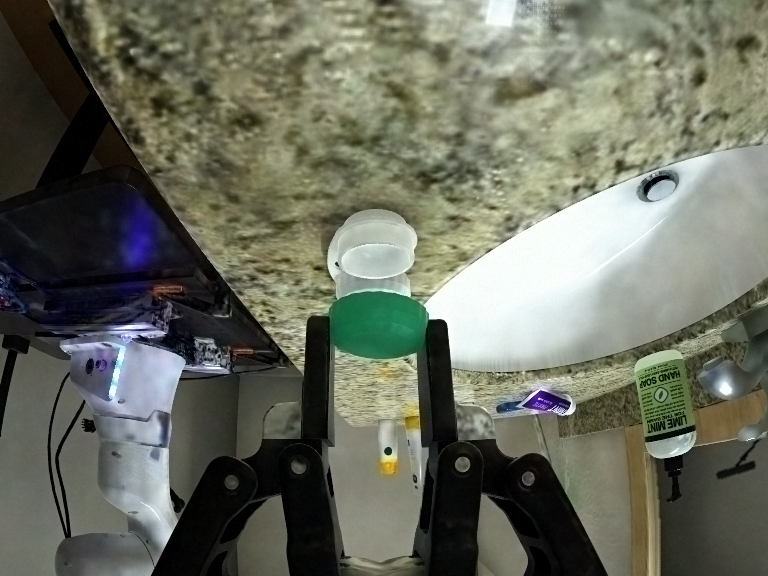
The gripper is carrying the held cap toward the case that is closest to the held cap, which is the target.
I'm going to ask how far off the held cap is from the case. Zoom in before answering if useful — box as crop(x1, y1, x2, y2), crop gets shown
crop(300, 180, 500, 380)
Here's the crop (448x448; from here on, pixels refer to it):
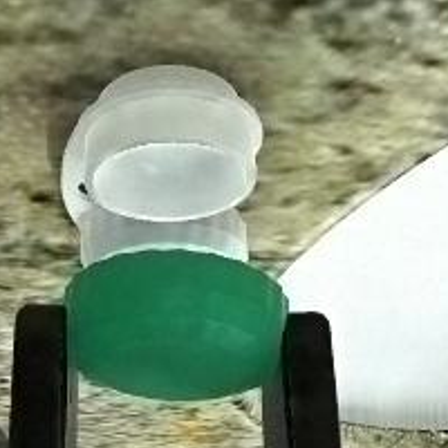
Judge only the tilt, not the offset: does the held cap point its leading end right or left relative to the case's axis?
Right
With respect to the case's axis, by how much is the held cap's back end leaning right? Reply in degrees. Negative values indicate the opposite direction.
-4
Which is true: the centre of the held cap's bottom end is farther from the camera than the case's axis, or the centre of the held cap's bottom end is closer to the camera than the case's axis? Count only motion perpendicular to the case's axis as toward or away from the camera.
Closer
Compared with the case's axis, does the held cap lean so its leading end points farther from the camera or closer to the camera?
Farther
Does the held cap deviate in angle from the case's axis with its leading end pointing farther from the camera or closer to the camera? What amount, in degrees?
Farther, 6 degrees
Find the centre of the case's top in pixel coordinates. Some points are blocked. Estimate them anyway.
(170, 183)
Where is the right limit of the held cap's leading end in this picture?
(289, 309)
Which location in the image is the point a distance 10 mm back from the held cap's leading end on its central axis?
(173, 370)
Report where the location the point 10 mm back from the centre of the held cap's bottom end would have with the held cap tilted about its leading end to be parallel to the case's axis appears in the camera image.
(178, 373)
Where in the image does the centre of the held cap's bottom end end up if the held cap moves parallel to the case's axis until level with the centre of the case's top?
(172, 170)
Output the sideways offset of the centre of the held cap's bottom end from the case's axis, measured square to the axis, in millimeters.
4.1 mm
